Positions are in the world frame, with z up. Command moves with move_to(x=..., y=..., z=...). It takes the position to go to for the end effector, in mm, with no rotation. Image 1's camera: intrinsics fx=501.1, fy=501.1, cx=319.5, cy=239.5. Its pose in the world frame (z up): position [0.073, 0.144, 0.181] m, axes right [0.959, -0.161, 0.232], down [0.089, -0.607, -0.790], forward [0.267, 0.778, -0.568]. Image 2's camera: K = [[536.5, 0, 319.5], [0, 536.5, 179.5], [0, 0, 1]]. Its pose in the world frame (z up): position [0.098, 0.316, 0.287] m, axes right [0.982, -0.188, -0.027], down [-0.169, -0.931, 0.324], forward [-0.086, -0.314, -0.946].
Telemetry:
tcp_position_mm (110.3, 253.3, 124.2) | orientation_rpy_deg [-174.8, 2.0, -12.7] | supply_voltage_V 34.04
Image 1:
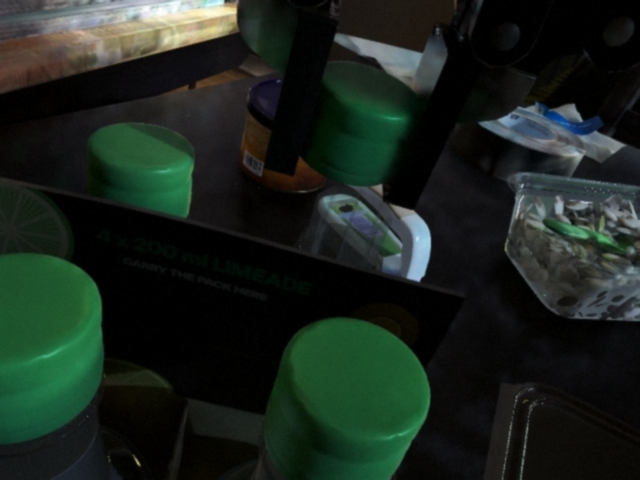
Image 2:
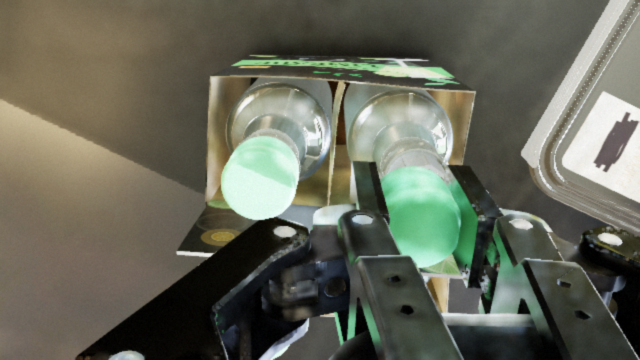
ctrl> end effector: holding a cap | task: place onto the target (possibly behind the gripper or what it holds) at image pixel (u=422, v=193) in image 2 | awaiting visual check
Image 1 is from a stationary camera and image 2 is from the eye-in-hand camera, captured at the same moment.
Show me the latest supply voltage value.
34.04 V

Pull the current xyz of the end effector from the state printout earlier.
(110.3, 253.3, 124.2)

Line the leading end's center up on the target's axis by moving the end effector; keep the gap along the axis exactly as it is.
move_to(x=116.0, y=250.7, z=124.2)
